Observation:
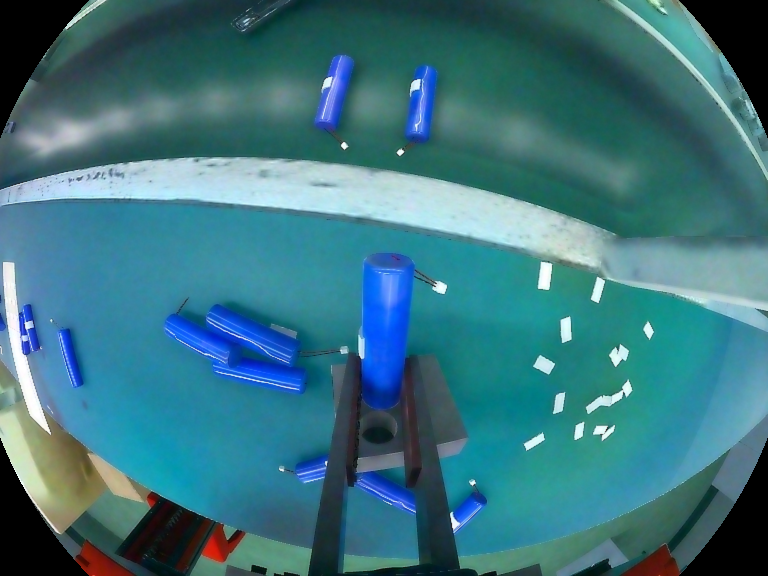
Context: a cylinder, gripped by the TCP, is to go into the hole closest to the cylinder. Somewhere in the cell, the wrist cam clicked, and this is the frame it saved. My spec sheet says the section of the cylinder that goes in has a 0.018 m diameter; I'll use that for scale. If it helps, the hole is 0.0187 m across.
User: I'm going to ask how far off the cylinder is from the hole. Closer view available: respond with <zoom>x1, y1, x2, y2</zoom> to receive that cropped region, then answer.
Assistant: <zoom>260, 240, 500, 480</zoom>
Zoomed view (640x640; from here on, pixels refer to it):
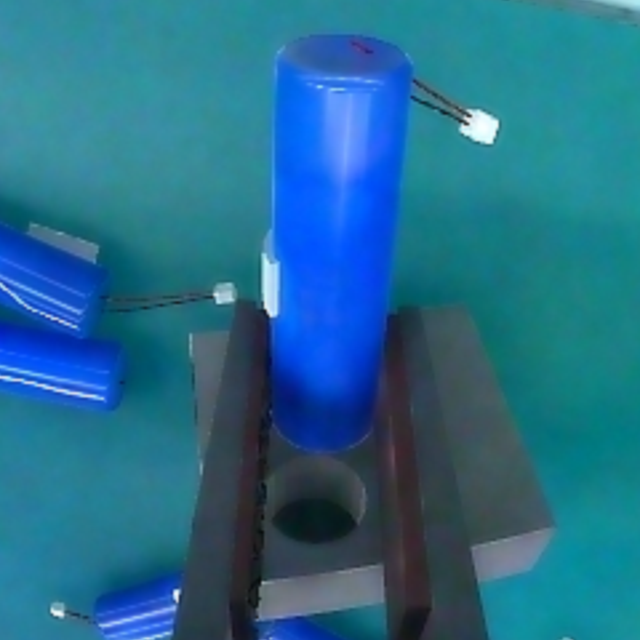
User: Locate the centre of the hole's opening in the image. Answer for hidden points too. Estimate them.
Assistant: [314, 498]
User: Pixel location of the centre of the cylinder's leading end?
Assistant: [323, 418]
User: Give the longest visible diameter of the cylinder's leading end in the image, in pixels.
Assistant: 103
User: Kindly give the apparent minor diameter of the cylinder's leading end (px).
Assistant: 73
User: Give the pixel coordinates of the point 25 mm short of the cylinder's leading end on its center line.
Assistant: [330, 309]
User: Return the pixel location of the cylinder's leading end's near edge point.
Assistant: [321, 456]
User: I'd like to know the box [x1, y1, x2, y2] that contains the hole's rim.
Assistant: [262, 455, 366, 543]
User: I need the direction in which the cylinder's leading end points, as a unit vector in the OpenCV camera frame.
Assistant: [-0.05, 0.91, 0.42]
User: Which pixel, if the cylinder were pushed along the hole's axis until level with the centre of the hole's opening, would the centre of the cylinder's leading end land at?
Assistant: [321, 454]
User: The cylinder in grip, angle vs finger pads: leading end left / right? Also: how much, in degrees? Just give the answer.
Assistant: 0.2° right
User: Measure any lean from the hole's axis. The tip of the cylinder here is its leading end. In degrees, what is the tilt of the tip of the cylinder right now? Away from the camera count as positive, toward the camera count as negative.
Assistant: -9.8°
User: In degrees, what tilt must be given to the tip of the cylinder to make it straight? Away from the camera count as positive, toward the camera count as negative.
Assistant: +9.8°
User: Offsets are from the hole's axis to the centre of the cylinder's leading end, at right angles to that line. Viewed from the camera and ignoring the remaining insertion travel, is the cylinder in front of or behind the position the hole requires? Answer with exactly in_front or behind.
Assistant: behind
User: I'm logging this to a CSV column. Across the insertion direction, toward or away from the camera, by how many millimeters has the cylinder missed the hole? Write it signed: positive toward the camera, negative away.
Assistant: -9.6
